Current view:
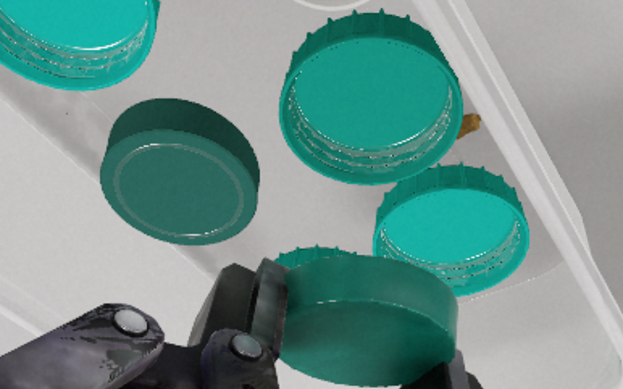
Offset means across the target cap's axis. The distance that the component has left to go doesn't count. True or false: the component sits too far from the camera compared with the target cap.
True
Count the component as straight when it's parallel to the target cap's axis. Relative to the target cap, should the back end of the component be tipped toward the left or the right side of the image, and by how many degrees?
Toward the right side, 2.9 degrees
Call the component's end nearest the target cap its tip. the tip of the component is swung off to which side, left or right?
right
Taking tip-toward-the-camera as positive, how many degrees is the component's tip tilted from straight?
8.0 degrees
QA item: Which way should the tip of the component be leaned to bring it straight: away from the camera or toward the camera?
The tip should be leaned 8.0° away from the camera.
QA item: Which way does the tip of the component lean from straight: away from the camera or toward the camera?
The tip leans 8.0° toward the camera.
